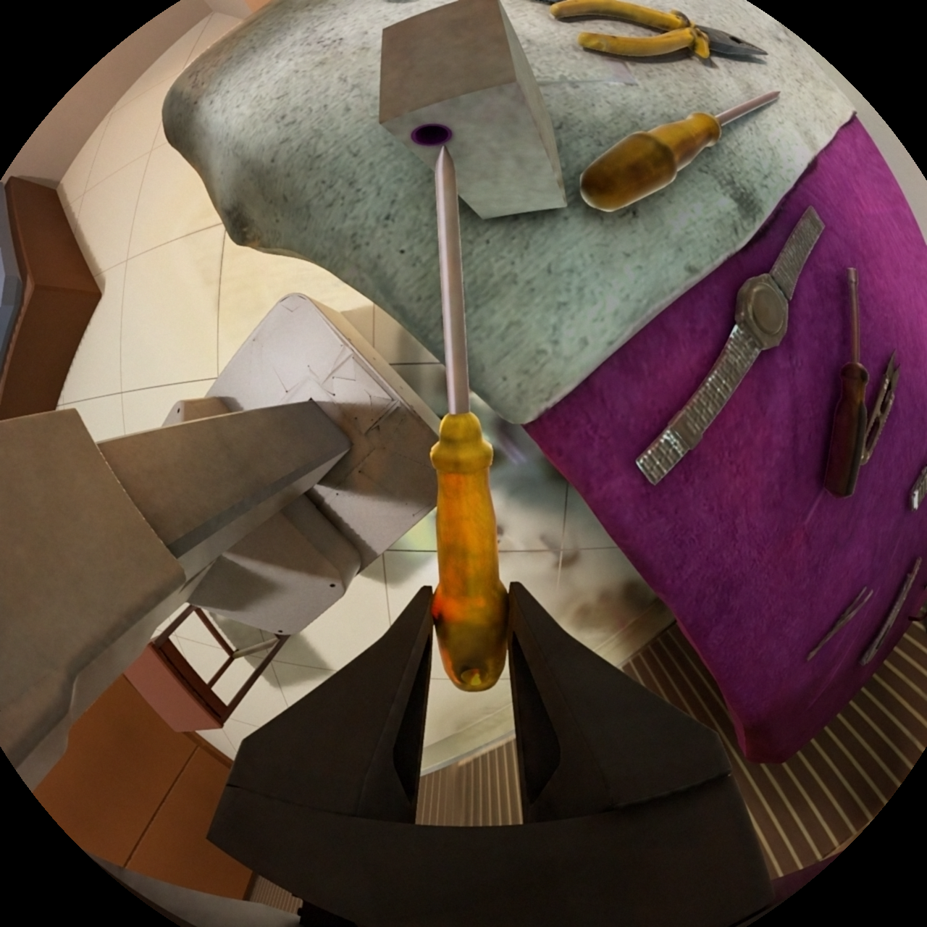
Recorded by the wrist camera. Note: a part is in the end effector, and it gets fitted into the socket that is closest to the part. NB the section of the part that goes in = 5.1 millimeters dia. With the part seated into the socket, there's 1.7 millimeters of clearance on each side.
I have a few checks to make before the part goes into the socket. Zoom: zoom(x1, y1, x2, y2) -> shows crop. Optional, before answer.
zoom(350, 90, 500, 240)
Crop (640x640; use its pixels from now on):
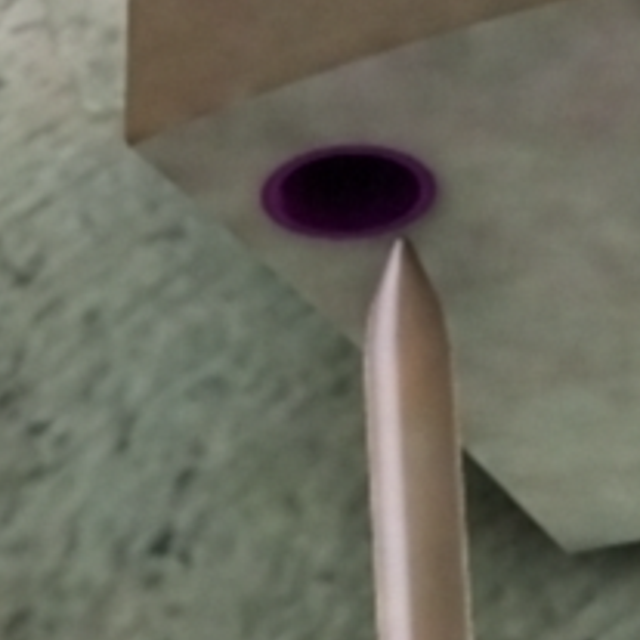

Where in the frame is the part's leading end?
[402, 243]

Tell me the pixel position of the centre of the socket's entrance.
[348, 193]

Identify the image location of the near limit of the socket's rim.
[344, 153]

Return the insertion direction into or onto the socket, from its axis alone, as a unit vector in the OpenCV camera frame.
[-0.07, -0.97, -0.21]

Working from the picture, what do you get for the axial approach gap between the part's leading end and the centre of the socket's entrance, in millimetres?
4 mm

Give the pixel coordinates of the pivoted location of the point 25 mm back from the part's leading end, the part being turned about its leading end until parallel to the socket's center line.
[428, 590]

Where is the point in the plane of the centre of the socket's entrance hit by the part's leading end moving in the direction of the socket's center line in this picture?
[399, 193]

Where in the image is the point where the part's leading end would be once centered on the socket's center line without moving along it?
[351, 243]

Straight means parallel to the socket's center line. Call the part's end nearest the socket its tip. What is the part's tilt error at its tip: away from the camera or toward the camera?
The tip is off by 4° toward the camera.

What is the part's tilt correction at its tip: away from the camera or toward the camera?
The tip needs 4° away from the camera.

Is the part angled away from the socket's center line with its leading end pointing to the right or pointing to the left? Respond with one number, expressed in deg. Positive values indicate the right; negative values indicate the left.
1

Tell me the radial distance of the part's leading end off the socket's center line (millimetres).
3 mm
